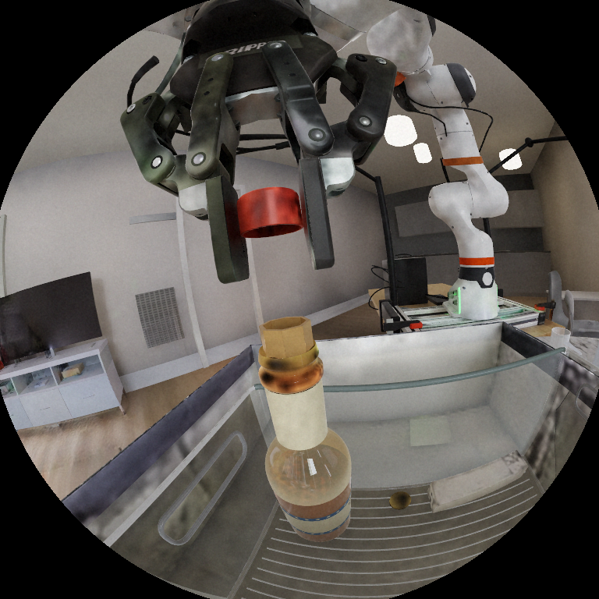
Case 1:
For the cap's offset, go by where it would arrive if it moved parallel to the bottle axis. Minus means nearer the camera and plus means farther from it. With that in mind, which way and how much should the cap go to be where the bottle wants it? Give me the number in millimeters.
-4 mm
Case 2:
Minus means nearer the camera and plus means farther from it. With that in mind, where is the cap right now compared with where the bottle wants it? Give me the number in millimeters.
+4 mm
